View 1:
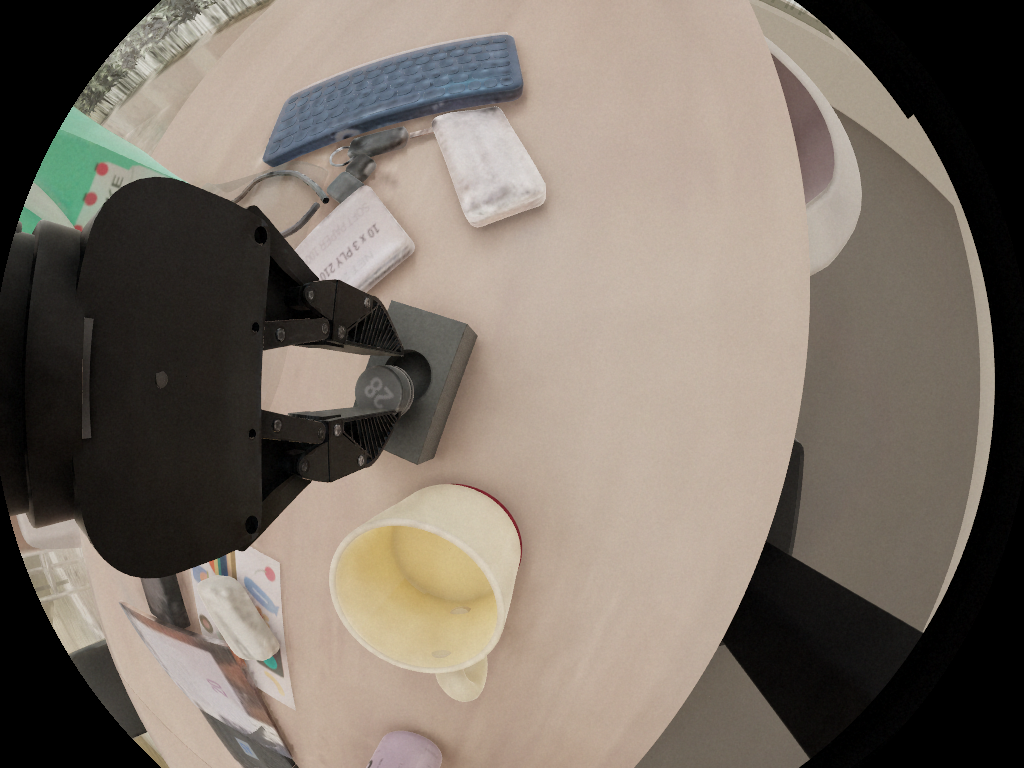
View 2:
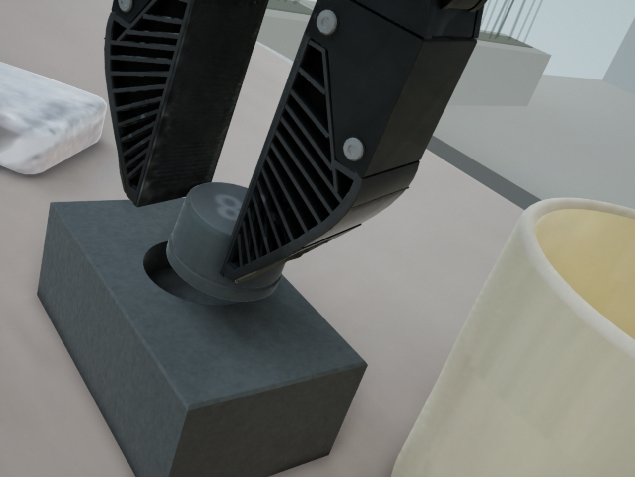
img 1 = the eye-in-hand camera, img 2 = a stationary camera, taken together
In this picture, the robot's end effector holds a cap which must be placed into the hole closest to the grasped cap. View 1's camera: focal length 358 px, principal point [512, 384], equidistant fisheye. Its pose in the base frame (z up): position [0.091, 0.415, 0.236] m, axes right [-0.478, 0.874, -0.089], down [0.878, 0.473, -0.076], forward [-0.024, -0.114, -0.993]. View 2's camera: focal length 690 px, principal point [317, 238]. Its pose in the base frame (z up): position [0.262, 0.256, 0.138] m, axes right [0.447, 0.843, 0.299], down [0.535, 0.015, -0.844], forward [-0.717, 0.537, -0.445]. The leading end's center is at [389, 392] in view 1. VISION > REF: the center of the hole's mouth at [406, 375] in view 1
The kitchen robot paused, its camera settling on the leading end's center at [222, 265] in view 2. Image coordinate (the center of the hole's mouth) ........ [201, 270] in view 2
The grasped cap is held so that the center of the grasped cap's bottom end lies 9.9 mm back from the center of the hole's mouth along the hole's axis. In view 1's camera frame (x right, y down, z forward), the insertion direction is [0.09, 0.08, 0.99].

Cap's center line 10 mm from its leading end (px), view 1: [382, 392]
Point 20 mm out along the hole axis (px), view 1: [392, 372]
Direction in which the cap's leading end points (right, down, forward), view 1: [0.07, 0.00, 1.00]
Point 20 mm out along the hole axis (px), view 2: [217, 209]
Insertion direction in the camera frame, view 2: [-0.30, 0.84, 0.44]
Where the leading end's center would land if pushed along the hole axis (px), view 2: [214, 295]
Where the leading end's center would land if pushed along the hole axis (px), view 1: [396, 392]

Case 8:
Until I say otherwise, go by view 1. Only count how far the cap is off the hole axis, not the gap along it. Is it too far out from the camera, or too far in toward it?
Too far out from the camera, 4 mm.

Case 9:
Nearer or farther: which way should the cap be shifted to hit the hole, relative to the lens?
Nearer

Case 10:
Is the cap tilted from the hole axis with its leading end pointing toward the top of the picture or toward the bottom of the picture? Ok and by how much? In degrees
4° up

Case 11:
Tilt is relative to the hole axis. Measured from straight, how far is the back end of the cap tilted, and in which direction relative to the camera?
2°, toward the camera
